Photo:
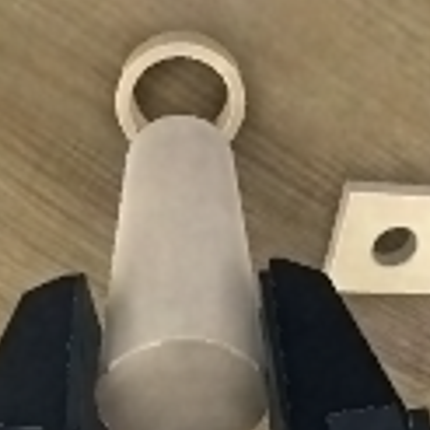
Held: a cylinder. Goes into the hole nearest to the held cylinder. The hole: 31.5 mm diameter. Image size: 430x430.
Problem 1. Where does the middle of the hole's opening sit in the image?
[180, 105]
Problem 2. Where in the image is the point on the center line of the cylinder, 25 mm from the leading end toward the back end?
[180, 209]
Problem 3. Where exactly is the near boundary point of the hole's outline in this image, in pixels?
[180, 56]
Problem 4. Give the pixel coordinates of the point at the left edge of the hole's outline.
[128, 105]
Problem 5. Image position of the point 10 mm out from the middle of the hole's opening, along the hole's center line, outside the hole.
[180, 118]
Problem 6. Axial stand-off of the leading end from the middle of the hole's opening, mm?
Unclear at this size: probably 18 to 41 mm. A closer look would help.
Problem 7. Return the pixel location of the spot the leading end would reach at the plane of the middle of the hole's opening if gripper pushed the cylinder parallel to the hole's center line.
[180, 117]
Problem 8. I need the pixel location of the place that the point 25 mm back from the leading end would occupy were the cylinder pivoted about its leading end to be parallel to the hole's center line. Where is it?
[179, 209]
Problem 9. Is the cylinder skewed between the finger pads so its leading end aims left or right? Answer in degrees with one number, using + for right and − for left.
0
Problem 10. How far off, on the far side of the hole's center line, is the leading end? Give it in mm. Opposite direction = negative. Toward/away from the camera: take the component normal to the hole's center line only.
4.0
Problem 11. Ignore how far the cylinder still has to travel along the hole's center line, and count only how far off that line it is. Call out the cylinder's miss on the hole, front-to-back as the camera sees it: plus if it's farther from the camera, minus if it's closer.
+4.0 mm
